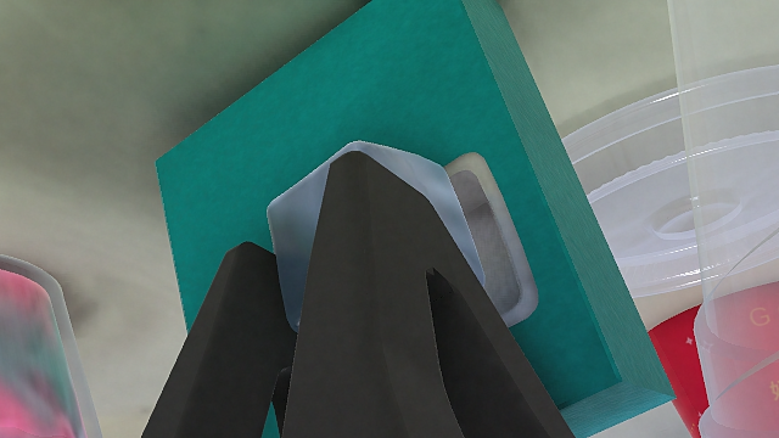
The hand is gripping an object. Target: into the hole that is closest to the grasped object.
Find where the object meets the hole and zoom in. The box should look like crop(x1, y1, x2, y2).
crop(250, 60, 620, 430)
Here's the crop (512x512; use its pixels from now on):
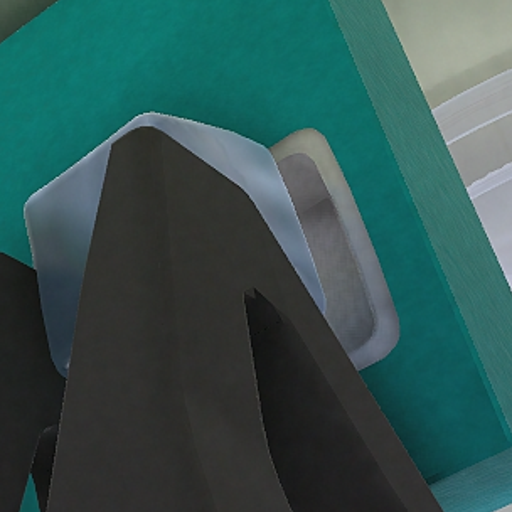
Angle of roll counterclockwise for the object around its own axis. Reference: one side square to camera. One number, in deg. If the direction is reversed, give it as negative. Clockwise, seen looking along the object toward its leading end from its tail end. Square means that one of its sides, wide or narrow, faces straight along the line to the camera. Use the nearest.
35.9
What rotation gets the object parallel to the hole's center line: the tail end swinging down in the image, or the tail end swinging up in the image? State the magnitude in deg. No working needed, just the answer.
up, 6.3 deg
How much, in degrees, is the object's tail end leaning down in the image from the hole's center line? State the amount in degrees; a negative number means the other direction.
6.3
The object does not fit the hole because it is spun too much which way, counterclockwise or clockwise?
clockwise
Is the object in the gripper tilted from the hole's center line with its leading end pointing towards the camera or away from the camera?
towards
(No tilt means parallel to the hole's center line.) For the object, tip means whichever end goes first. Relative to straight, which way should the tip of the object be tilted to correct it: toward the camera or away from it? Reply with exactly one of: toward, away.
away
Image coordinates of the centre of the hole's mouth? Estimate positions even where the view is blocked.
(253, 287)
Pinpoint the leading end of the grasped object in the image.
(234, 272)
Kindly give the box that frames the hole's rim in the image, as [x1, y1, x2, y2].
[140, 142, 384, 433]
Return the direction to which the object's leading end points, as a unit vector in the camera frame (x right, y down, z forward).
[0.65, 0.17, 0.74]
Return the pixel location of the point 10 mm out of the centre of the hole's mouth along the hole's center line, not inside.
(193, 263)
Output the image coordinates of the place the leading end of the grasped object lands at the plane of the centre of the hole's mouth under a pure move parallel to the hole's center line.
(254, 280)
